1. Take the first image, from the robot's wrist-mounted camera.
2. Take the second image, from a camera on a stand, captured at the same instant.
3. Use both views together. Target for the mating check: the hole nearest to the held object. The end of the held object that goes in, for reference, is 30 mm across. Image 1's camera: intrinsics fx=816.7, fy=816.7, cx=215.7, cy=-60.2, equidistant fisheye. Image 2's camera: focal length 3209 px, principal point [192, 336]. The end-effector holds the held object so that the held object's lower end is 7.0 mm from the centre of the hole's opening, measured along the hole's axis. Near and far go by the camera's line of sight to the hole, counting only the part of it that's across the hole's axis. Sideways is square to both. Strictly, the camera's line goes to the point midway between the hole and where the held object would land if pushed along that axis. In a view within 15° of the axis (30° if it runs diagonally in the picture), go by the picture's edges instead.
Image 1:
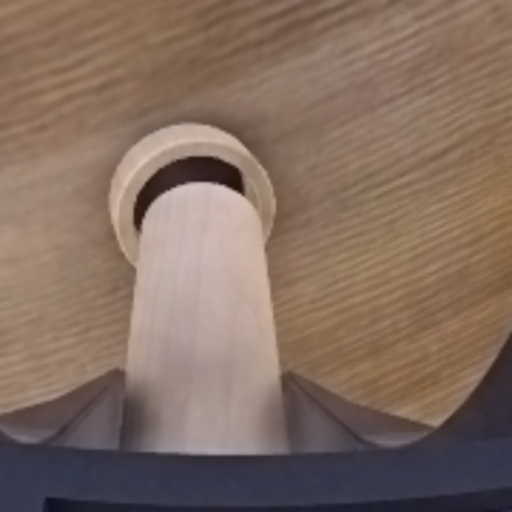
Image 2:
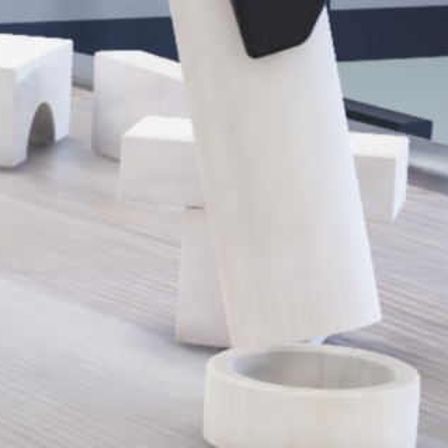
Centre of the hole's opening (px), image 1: [196, 216]
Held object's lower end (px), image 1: [201, 233]
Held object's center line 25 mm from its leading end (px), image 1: [201, 294]
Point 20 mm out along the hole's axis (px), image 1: [213, 247]
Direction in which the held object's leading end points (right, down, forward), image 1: [-0.02, -0.23, 0.97]
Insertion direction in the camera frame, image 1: [-0.22, -0.05, 0.97]
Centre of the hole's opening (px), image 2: [313, 366]
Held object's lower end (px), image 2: [306, 332]
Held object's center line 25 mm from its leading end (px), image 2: [283, 208]
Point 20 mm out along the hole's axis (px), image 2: [320, 268]
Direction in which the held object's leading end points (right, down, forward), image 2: [0.18, 0.98, 0.09]
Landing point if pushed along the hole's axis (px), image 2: [304, 366]
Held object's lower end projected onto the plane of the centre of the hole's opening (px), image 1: [196, 223]
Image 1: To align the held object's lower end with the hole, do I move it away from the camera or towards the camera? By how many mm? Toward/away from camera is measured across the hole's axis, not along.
1.6 mm towards
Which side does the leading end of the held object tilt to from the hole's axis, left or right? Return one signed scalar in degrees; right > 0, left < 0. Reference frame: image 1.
+15
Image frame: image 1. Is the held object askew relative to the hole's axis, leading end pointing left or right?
Right
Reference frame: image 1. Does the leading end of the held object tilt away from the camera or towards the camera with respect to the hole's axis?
Towards
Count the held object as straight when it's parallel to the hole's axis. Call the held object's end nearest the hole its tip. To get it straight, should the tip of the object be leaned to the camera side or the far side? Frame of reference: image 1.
Lean it 5° to the far side.
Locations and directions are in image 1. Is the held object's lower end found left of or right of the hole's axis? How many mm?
0.9 mm left
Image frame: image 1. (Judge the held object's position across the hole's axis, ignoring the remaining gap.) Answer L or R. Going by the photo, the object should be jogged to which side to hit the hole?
R
